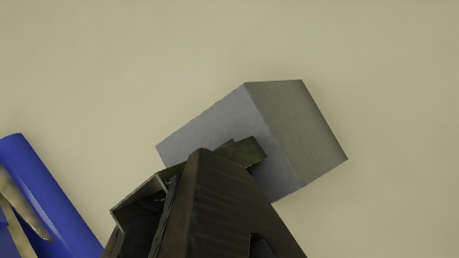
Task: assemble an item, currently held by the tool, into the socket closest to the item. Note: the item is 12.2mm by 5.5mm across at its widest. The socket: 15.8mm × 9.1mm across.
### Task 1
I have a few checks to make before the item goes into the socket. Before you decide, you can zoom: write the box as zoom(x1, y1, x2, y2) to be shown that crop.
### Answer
zoom(110, 8, 360, 258)
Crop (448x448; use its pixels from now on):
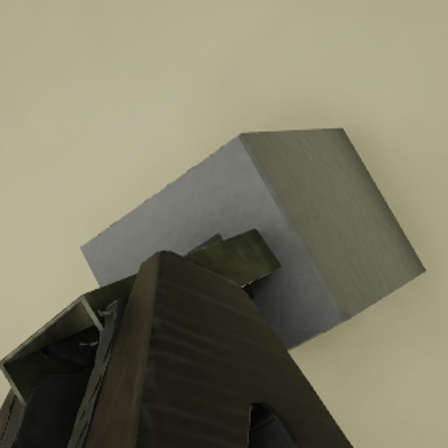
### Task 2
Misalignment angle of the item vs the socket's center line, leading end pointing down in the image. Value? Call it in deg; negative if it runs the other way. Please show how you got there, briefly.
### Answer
Leading end at (232, 273)
30 mm back along its center line: (82, 343)
If it were straight, that would be at (76, 329)
The difference has a component of 15.0 px down in the image
At about 11.19 px/mm, that's 15.0 / 11.19 = 1.3 mm
Its rear end leans asin(1.3 / 30) = 2° that way, so its leading end points up in the image
Final answer: -2
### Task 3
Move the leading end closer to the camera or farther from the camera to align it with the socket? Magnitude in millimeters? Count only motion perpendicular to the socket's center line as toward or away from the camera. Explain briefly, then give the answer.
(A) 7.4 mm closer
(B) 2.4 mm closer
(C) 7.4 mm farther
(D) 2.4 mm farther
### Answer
Leading end at (232, 273), socket at (189, 293)
Gap along the axis ≈ 1.2 mm
Pushed straight in, it lands at (236, 272)
Its miss has a component of 51.2 px closer to the camera
Scale that way ≈ 6.92 px/mm
Offset = 51.2 / 6.92 = 7.4 mm
Final answer: C
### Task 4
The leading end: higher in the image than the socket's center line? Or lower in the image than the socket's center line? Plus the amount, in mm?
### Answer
0.5 mm higher
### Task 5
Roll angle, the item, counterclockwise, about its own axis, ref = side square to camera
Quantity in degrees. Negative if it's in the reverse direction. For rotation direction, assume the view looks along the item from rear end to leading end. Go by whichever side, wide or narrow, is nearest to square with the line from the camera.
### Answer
10
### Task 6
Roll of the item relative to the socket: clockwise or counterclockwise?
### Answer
Counterclockwise
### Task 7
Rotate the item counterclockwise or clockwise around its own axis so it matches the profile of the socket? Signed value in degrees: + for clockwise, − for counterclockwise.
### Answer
4
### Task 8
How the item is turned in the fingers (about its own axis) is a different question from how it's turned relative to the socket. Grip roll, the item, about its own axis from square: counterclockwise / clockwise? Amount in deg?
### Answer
1 deg counterclockwise
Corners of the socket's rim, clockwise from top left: (129, 289), (218, 232), (254, 297), (162, 351)
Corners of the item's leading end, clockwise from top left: (185, 280), (255, 227), (281, 266), (209, 317)
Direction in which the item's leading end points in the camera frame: [0.47, -0.15, 0.87]
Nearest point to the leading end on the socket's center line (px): (185, 295)
